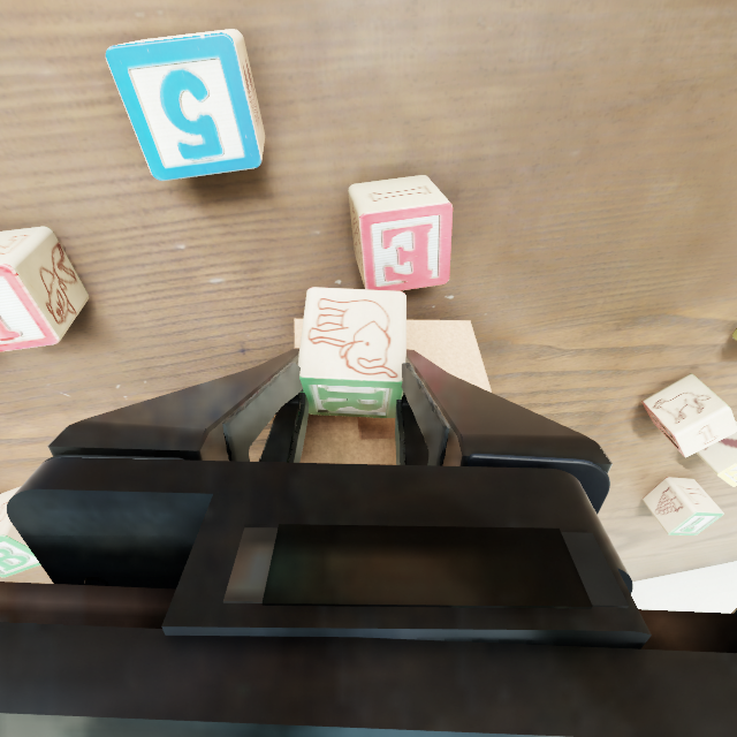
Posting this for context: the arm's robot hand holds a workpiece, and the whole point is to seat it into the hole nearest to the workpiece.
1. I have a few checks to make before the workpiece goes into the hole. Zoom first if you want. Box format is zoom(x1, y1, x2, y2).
zoom(210, 190, 480, 460)
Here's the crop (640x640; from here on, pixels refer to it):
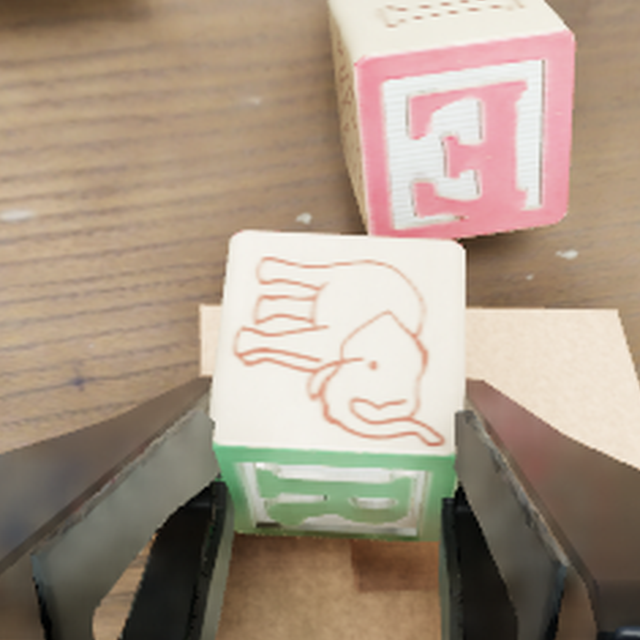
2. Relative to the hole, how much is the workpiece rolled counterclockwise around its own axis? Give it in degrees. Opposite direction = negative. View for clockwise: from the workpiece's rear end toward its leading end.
-8
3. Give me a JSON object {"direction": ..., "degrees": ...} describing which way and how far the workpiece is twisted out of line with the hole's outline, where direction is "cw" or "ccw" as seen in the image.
{"direction": "cw", "degrees": 8}
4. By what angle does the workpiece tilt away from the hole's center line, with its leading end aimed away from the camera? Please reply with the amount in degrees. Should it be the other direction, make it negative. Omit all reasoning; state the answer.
9
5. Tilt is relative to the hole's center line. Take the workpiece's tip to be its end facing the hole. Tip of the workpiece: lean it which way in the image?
Left
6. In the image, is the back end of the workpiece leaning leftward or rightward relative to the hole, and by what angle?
Leftward, 5°
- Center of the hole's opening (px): [443, 495]
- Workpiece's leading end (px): [343, 441]
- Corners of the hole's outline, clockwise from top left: [335, 412], [520, 411], [558, 584], [355, 593]
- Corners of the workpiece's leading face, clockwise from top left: [252, 347], [446, 356], [443, 544], [231, 534]
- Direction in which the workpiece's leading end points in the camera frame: [-0.02, 0.43, 0.90]
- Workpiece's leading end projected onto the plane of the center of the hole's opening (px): [335, 475]
